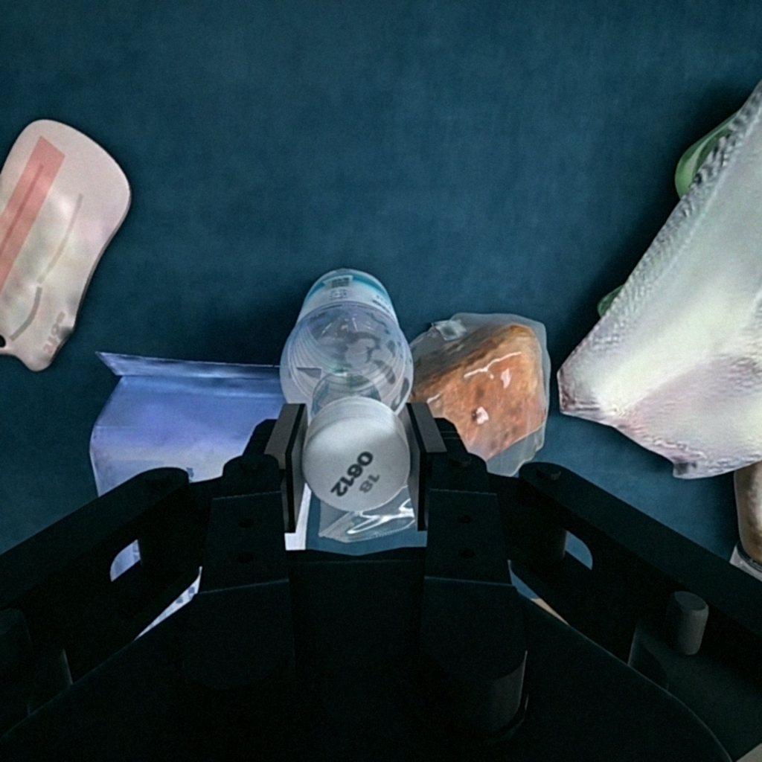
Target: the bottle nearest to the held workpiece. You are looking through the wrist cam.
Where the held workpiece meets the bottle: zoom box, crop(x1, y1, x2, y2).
crop(250, 310, 430, 490)
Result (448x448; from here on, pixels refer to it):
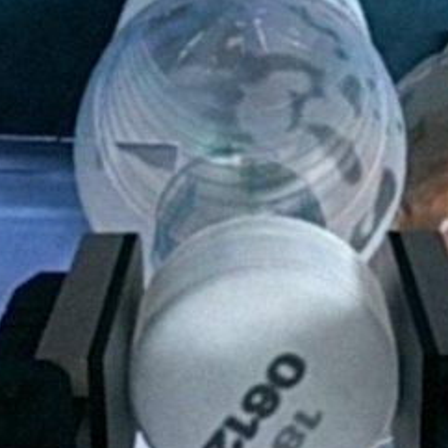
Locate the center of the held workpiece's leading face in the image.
(263, 325)
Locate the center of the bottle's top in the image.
(239, 272)
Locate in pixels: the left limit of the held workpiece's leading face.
(138, 327)
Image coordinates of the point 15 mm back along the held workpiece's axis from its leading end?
(264, 388)
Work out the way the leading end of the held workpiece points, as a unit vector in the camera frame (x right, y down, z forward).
[-0.05, -0.36, 0.93]
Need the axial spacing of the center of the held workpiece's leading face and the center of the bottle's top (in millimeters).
23.4 mm
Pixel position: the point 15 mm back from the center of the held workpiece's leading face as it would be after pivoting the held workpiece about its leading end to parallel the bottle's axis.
(264, 390)
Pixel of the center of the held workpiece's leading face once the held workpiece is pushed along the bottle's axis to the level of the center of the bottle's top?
(261, 245)
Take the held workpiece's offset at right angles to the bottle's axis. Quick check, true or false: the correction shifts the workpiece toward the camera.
False
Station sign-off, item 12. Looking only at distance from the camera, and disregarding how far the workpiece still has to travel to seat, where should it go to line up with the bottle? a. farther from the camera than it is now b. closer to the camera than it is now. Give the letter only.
a
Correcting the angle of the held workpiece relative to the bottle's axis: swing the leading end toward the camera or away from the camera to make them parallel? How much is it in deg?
Toward, 1°
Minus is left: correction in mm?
-3.1 mm
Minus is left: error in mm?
3.1 mm
